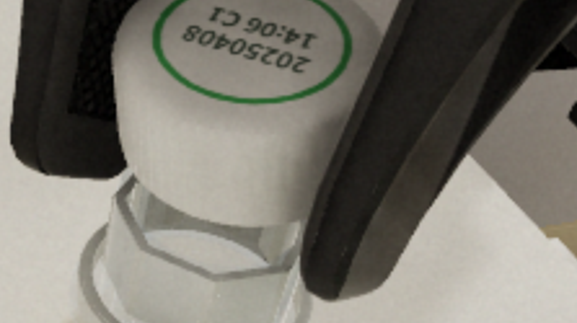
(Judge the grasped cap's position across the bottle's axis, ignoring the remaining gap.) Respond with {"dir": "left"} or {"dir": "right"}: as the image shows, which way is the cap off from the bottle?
{"dir": "right"}

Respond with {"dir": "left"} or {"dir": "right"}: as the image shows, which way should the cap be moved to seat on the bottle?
{"dir": "left"}

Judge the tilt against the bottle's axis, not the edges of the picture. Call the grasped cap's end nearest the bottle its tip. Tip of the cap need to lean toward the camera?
Yes

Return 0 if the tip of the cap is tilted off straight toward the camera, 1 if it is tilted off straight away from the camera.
1

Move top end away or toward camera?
away

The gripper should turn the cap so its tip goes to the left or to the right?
So the tip goes to the left.

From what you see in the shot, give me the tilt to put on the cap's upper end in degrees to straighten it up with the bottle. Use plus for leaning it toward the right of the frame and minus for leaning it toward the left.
9.8°

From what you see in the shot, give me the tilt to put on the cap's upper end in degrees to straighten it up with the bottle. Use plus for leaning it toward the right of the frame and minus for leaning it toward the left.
9.8°

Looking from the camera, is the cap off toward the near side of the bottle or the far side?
Far side

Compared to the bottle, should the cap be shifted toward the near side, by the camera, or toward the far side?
Toward the near side, 2.8 mm.

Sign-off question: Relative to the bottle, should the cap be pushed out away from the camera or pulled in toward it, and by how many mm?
In toward the camera, 2.8 mm
